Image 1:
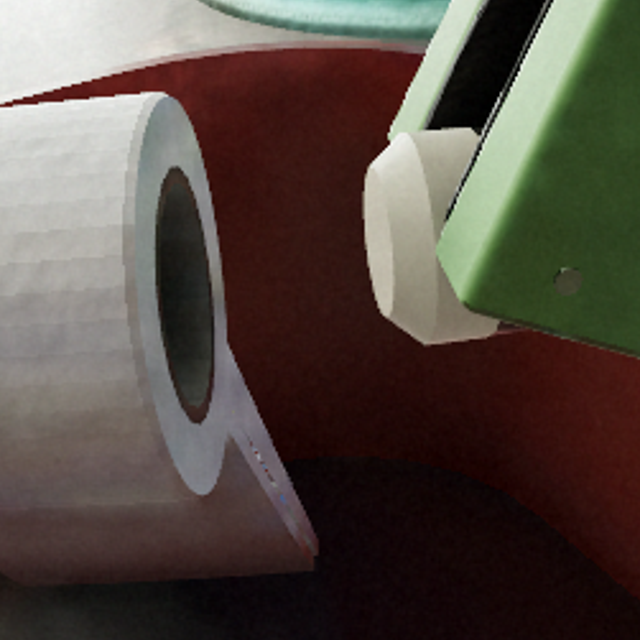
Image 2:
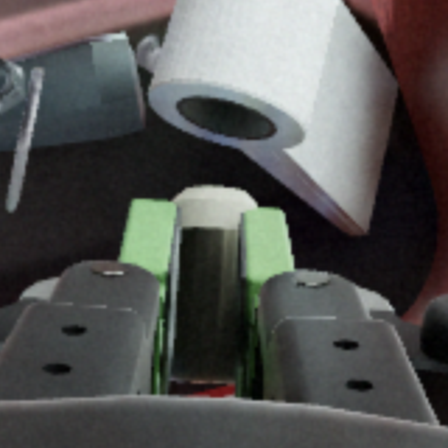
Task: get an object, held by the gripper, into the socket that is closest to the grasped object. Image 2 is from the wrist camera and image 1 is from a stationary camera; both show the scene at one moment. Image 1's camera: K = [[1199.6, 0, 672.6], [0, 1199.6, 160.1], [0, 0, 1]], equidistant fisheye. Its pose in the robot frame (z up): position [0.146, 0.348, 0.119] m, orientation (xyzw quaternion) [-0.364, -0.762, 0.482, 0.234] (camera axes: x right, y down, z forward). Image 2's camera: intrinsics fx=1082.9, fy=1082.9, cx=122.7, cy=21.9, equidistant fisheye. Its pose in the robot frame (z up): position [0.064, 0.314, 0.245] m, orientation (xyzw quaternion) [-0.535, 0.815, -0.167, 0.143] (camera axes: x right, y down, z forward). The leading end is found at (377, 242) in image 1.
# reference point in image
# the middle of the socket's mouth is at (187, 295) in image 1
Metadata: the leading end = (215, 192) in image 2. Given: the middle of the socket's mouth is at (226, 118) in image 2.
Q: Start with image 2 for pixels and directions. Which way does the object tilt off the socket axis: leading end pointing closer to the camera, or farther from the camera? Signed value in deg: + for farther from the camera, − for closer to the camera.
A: -5
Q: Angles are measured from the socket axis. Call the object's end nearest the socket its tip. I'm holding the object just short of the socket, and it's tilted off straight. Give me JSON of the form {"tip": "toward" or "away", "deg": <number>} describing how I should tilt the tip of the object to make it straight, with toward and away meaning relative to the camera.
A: {"tip": "away", "deg": 5}
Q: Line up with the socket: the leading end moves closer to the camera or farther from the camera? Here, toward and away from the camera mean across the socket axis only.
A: farther
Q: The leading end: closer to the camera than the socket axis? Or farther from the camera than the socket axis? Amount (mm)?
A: 2.0 mm closer
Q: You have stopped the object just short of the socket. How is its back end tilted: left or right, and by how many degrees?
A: Right, 12°
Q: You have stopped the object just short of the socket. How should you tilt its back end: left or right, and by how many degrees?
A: Left, 12°
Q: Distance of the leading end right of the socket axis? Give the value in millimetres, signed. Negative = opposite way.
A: +1.5
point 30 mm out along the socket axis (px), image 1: (635, 254)
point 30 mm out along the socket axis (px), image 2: (176, 294)
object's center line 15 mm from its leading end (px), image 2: (209, 287)
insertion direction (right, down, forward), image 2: [0.28, -0.87, 0.39]
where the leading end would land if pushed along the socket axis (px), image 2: (236, 117)
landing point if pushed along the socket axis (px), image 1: (185, 258)
